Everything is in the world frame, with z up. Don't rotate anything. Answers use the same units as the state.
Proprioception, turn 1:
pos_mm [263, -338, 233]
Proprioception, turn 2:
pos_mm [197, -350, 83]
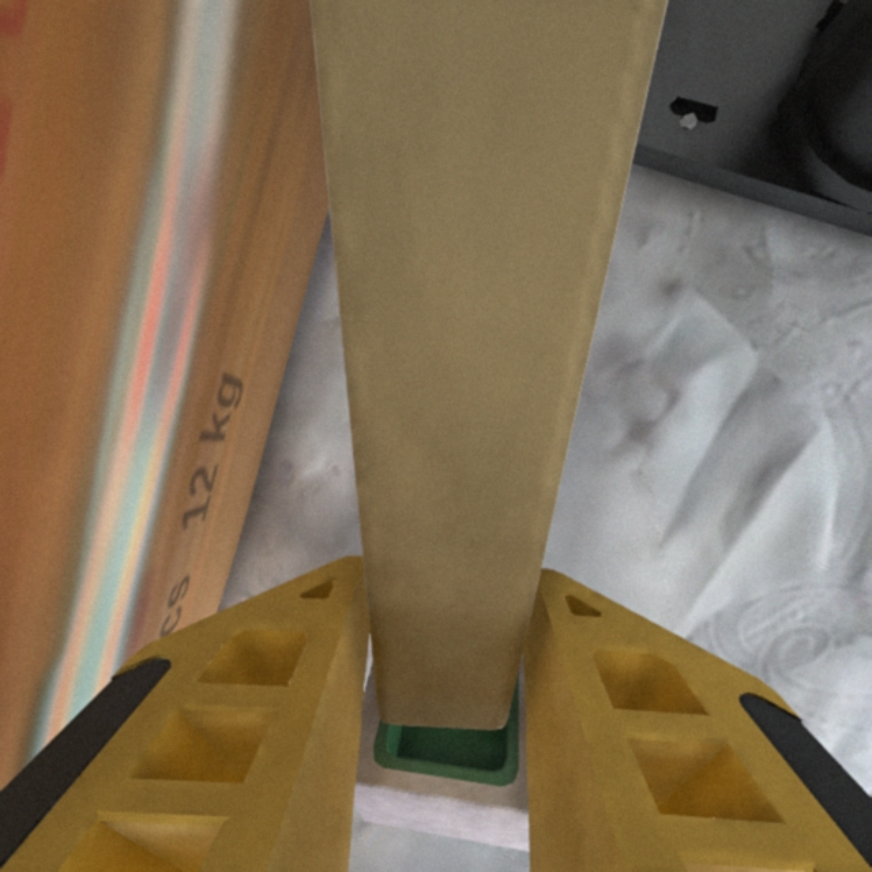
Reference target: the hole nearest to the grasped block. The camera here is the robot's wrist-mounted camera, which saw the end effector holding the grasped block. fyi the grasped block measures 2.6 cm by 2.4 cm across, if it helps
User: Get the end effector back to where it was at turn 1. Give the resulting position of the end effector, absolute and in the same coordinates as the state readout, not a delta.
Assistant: [263, -338, 233]
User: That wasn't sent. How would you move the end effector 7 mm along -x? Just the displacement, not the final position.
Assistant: [-7, 0, 0]
